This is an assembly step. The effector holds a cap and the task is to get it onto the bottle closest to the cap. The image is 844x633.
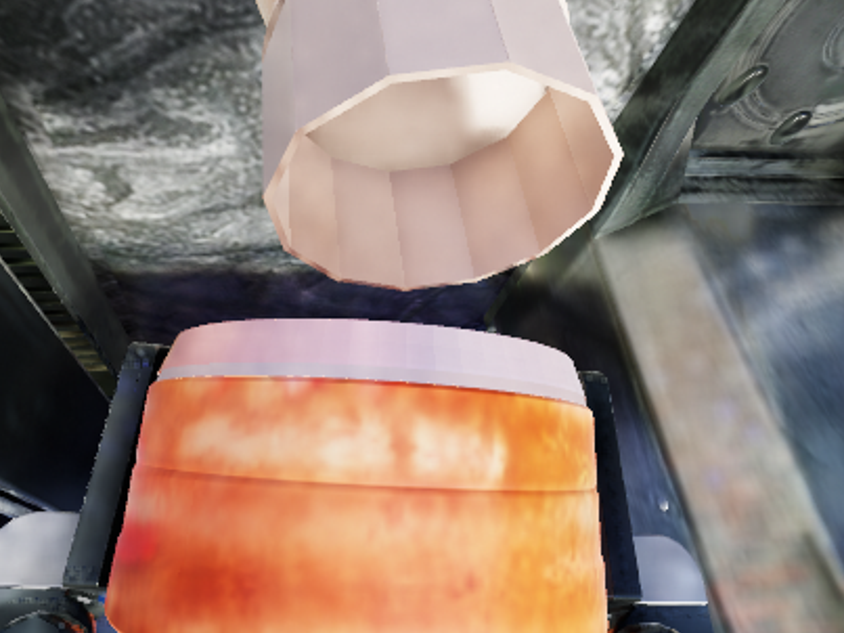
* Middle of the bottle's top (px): (443, 204)
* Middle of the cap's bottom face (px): (376, 359)
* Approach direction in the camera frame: [-0.12, -0.86, 0.50]
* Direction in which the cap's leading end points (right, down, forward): [0.05, -0.96, 0.29]
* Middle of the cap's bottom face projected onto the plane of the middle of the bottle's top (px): (362, 236)
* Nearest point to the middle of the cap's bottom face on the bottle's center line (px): (468, 330)

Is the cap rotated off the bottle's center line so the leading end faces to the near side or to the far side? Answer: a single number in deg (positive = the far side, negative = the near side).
-13

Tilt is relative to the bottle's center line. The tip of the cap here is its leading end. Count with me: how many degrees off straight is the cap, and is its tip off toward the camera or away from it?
13 degrees, toward the camera.

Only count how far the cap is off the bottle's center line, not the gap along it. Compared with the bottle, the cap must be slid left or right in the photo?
Right

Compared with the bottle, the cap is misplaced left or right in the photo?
Left

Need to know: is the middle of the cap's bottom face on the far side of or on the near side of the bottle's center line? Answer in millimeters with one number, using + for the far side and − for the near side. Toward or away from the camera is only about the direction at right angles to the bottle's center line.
+6.6

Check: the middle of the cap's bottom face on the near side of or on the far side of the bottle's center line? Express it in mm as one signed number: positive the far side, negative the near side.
+6.6

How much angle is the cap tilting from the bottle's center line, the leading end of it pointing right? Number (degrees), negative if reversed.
+11
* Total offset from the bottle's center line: 17.4 mm
